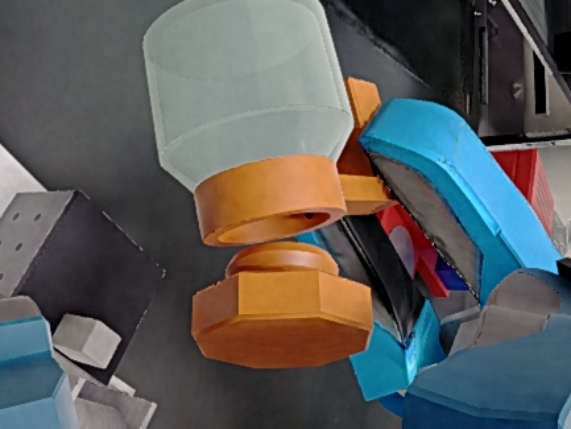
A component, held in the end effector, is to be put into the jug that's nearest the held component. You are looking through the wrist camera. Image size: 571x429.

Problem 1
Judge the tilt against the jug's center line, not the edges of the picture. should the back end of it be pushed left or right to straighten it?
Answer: right

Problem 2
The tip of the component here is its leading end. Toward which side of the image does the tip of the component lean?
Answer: Right

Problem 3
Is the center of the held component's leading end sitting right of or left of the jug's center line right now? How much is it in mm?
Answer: left, 0.3 mm

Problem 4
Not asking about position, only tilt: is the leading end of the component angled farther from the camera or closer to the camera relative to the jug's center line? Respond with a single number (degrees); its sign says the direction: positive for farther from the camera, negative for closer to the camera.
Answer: 18

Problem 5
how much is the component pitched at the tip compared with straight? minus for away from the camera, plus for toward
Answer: -18°
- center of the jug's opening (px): (275, 228)
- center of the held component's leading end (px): (281, 264)
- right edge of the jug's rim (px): (331, 216)
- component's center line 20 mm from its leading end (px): (283, 335)
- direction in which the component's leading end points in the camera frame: [-0.01, -0.80, 0.60]
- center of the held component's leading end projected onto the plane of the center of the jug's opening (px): (274, 228)
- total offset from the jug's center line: 0.3 mm
